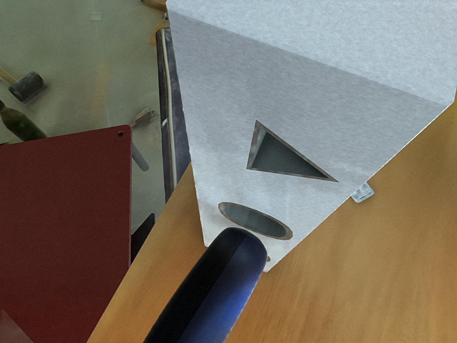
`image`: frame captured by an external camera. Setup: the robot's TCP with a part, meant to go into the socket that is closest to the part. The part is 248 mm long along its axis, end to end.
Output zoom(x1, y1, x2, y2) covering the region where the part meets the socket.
zoom(130, 103, 370, 343)
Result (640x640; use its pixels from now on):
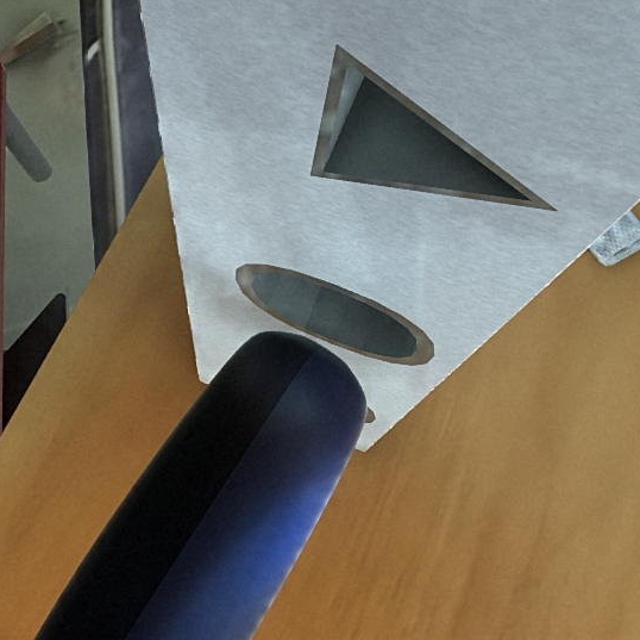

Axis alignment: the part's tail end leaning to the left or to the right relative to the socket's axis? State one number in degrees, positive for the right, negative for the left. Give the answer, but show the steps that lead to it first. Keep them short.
Leading end at (322, 352)
50 mm back along its center line: (175, 588)
If it were straight, that would be at (218, 614)
The difference has a component of 49.1 px to the left
At about 5.72 px/mm, that's 49.1 / 5.72 = 8.6 mm
Its tail end leans asin(8.6 / 50) = 10° that way, so its leading end points to the right
Answer: -10

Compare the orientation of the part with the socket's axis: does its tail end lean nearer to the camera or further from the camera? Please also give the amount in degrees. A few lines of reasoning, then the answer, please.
If it were straight, the part would be seen about 76° from end-on
It's seen about 78° from end-on
Its tail end leans 78 - 76 = 2° further from the camera, so its leading end points nearer to the camera
Answer: Further, 2°

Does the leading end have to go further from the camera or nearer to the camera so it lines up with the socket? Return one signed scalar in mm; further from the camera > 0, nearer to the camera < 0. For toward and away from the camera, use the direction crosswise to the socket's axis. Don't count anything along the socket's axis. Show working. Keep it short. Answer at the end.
Leading end at (322, 352), socket at (332, 316)
Gap along the axis ≈ 6.0 mm
Pushed straight in, it lands at (333, 324)
Its miss has a component of 6.9 px further from the camera
Scale that way ≈ 1.4 px/mm
Offset = 6.9 / 1.4 = 4.9 mm
Answer: -4.9
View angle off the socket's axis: 74°
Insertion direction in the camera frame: [0.39, -0.84, 0.37]
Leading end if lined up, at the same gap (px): (321, 345)
